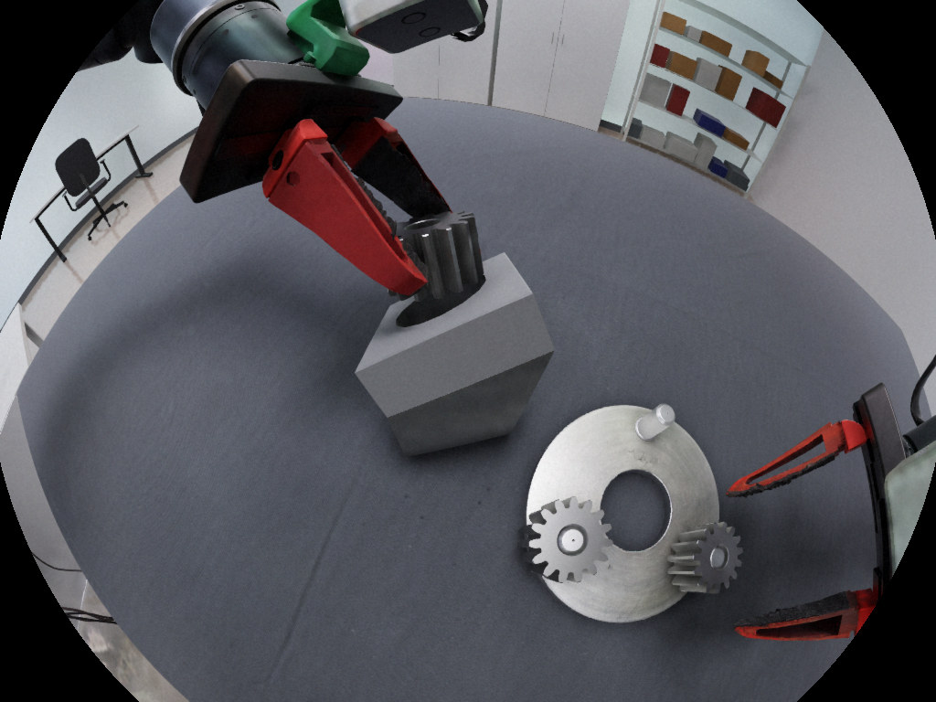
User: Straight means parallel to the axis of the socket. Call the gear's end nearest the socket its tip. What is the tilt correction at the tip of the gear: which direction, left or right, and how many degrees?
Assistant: Right, 14°
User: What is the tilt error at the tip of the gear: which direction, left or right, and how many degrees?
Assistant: Left, 14°
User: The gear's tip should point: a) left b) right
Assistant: b
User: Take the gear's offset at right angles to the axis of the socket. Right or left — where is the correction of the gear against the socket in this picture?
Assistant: Left
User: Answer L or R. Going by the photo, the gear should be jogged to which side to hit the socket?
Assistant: L
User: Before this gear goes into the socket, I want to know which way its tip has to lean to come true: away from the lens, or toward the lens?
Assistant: Toward the lens
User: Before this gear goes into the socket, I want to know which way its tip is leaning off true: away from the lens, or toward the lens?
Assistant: Away from the lens
